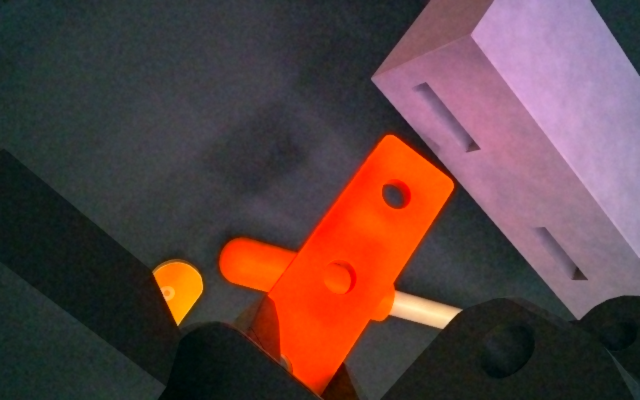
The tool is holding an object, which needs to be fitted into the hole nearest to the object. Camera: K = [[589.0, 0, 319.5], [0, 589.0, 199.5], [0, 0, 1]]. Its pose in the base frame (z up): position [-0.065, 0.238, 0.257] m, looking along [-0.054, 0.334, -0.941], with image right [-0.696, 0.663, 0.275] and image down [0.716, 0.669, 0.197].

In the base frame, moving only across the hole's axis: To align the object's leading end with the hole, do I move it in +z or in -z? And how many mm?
+z, 8 mm
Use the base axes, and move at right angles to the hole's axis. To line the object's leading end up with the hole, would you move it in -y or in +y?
-y
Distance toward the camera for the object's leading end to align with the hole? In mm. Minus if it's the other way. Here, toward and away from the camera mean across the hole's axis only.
10
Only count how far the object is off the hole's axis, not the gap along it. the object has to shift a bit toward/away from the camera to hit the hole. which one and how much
toward, 10 mm
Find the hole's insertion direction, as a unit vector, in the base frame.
[-0.92, 0.00, -0.39]
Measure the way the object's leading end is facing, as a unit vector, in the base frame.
[-0.93, 0.01, -0.36]
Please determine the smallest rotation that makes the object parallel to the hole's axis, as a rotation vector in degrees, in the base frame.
[0, -2, 0]
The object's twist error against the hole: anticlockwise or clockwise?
The twist error is anticlockwise.
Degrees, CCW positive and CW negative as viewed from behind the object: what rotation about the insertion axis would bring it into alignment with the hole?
-18°
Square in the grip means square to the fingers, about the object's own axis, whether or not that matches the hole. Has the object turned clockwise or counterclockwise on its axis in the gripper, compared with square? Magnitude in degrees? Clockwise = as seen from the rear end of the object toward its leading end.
counterclockwise, 18°
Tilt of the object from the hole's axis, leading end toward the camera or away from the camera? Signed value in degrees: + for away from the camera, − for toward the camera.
-1
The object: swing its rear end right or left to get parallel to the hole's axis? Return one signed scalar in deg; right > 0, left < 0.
1
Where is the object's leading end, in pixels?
[420, 160]
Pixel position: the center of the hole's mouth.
[446, 118]
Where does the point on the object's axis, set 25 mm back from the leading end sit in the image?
[384, 211]
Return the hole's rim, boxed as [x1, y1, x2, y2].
[410, 81, 481, 152]
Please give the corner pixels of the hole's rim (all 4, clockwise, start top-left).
[410, 87], [426, 81], [481, 149], [464, 152]
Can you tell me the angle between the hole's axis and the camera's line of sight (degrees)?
52°
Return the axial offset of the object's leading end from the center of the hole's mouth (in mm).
14 mm
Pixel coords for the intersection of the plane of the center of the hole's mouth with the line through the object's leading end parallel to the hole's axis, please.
[437, 133]
